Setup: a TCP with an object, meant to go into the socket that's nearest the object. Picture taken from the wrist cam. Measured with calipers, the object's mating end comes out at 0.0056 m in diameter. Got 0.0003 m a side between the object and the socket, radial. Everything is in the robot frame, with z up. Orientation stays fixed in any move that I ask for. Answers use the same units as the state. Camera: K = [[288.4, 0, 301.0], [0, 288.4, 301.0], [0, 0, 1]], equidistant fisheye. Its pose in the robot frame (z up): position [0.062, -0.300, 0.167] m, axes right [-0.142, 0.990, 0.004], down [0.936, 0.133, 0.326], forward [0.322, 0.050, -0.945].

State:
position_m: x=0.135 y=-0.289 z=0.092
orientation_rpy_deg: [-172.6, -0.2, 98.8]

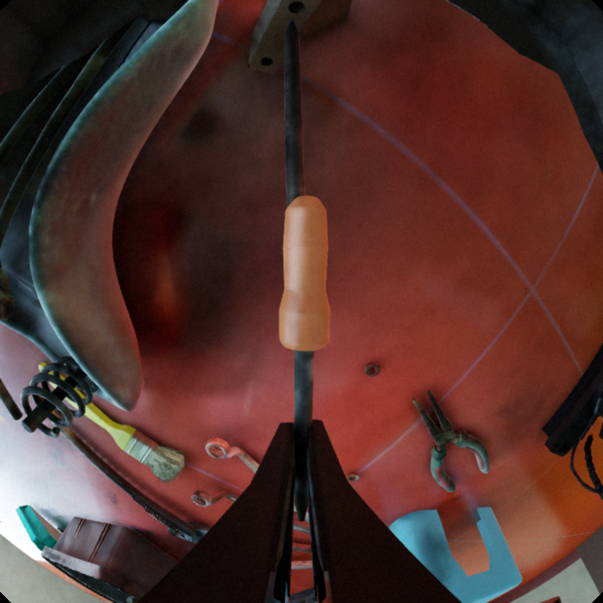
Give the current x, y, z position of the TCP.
x=0.135 y=-0.289 z=0.092
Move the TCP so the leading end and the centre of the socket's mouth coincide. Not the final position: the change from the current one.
x=-0.005 y=0.001 z=0.004
